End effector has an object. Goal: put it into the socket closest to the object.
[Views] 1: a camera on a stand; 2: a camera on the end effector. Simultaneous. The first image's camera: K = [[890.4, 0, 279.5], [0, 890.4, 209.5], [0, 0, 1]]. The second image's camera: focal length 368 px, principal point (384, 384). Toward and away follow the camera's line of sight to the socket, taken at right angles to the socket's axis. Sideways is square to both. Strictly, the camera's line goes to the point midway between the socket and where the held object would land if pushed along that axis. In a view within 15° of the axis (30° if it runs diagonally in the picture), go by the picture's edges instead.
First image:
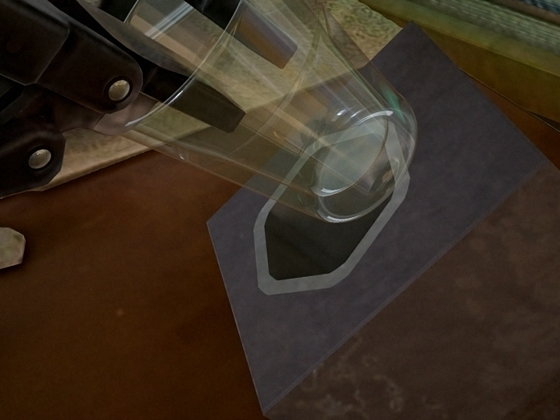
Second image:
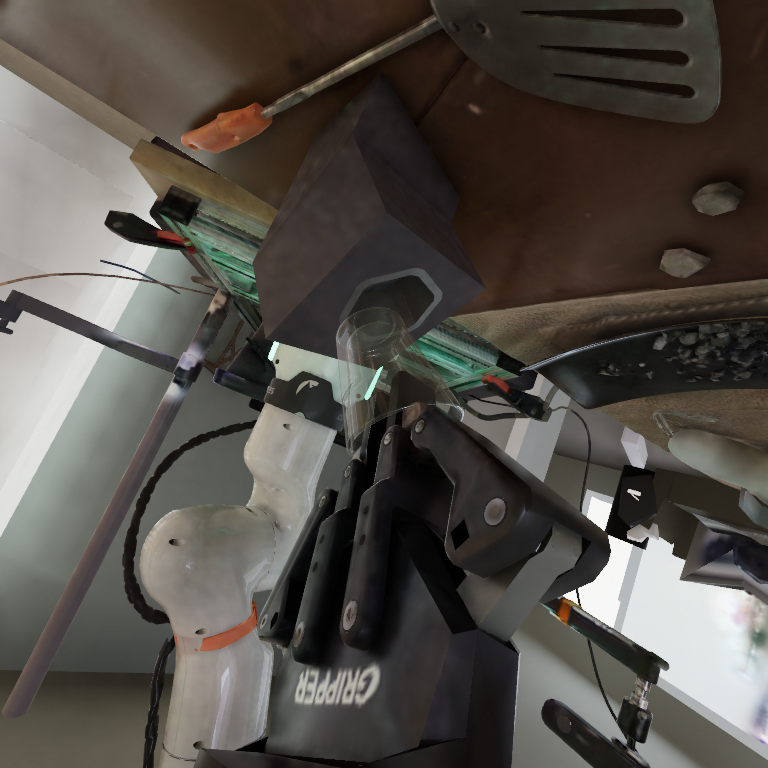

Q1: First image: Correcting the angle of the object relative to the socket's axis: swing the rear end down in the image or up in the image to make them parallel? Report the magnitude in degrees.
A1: up, 3.8 degrees
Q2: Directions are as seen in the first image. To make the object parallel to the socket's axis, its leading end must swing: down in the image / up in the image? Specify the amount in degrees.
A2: down, 3.8 degrees
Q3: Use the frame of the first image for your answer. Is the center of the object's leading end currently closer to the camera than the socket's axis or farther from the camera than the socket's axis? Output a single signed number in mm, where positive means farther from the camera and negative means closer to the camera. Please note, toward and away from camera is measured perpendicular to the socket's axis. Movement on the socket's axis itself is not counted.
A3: -5.9
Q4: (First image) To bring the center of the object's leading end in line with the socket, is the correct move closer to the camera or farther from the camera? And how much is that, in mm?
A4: farther, 5.9 mm
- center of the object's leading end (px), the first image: (364, 161)
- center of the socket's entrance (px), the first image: (325, 205)
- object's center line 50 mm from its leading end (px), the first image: (214, 51)
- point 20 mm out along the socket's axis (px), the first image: (272, 163)
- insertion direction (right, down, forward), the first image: [0.68, 0.52, 0.52]
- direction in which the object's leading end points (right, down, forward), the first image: [0.71, 0.45, 0.55]
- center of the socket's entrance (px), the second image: (391, 308)
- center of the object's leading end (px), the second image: (368, 330)
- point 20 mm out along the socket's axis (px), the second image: (403, 340)
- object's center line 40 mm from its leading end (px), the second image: (391, 393)
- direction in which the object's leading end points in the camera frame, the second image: [-0.29, -0.82, 0.50]
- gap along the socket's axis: 3.5 mm
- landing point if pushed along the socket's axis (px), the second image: (367, 325)
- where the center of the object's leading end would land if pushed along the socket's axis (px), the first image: (372, 169)
